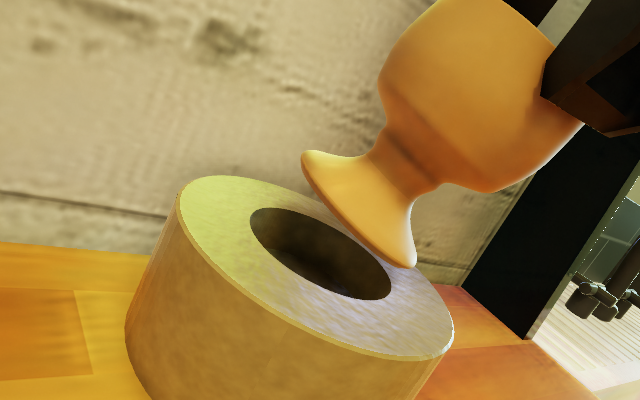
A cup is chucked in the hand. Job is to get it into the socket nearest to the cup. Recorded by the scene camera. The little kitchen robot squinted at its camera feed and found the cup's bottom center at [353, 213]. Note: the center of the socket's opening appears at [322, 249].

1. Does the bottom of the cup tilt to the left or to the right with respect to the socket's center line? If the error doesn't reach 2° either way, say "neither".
Left
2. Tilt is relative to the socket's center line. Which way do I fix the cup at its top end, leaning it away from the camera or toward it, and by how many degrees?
Toward the camera, 4°
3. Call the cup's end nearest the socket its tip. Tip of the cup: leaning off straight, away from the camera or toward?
Toward
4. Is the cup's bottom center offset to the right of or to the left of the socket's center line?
Right
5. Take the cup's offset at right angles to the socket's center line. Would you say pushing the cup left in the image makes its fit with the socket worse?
No
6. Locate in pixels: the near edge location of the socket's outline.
[304, 278]
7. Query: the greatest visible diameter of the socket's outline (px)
159 px
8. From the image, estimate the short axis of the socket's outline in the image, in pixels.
58 px
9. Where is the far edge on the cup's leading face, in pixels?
[358, 200]
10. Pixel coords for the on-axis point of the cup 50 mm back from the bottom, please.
[493, 77]
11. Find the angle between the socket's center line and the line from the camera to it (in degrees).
69°
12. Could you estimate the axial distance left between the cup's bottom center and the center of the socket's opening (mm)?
13.1 mm
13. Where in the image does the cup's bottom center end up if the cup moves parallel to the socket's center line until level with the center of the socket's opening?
[331, 252]
